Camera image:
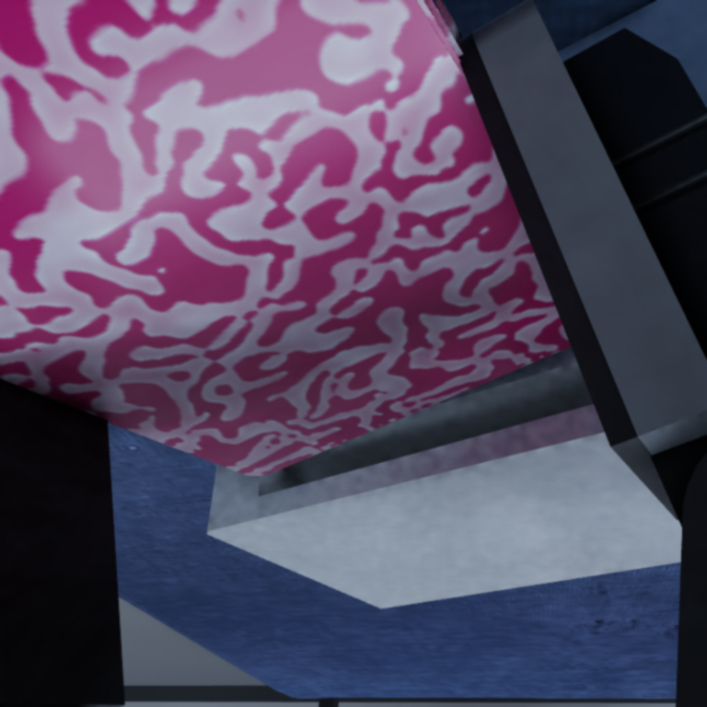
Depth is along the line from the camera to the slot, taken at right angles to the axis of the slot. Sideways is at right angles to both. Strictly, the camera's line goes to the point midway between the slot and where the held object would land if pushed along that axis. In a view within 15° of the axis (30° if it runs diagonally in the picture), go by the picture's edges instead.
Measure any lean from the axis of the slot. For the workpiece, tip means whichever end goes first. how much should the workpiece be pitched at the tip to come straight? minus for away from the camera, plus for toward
+12°

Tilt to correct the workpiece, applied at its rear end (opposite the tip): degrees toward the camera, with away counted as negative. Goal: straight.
-12°

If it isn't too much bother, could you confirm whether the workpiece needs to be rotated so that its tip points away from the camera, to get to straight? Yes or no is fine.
No

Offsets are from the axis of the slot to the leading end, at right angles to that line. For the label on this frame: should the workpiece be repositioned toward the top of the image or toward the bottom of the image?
Bottom

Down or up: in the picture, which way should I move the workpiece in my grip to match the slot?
down

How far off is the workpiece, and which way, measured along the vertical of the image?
5.4 mm toward the top

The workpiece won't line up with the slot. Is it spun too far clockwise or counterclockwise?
It's spun 10° too far counterclockwise.

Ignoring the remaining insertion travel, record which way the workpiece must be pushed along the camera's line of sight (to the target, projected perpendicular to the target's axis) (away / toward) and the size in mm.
Away, 1.9 mm
